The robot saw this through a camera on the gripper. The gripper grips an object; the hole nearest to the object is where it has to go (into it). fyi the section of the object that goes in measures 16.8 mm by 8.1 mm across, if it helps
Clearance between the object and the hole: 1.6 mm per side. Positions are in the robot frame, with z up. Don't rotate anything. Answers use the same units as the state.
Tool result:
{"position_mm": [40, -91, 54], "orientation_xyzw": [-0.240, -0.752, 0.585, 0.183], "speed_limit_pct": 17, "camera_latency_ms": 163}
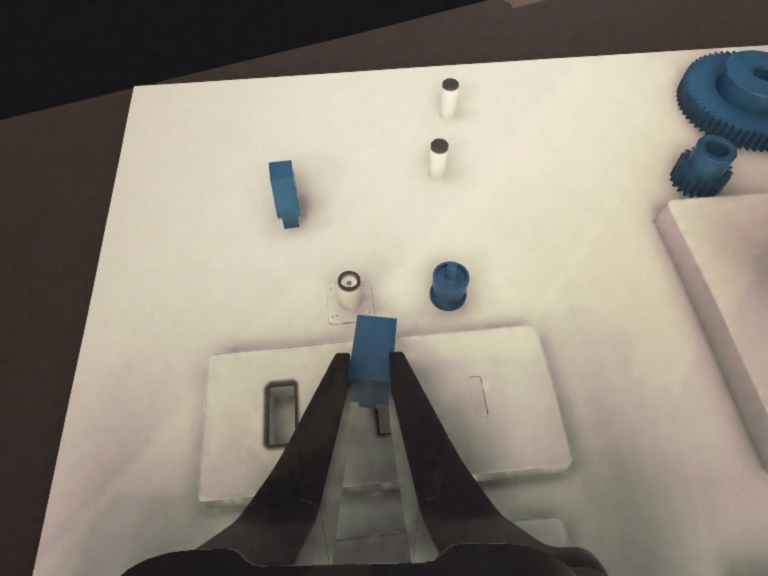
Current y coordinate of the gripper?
-91

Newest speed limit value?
17%
